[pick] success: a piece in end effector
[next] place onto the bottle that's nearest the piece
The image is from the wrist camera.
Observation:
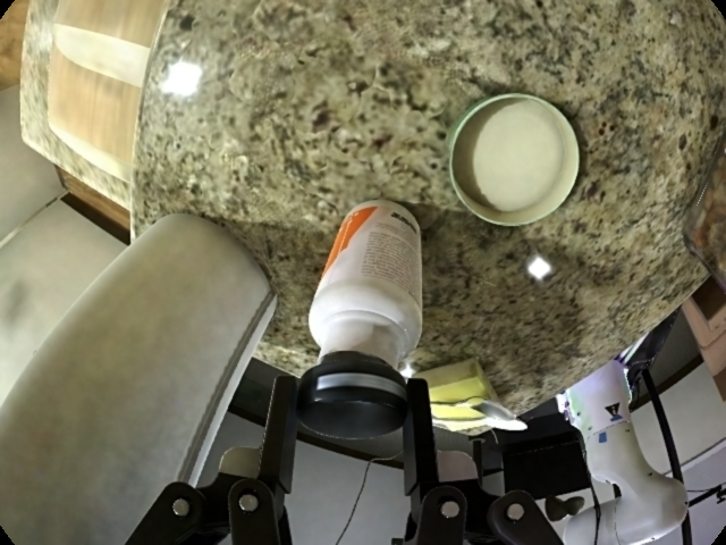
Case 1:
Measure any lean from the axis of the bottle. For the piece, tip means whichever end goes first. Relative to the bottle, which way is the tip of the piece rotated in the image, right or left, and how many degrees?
Left, 8 degrees
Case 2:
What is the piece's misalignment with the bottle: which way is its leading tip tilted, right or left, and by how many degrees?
Left, 8 degrees
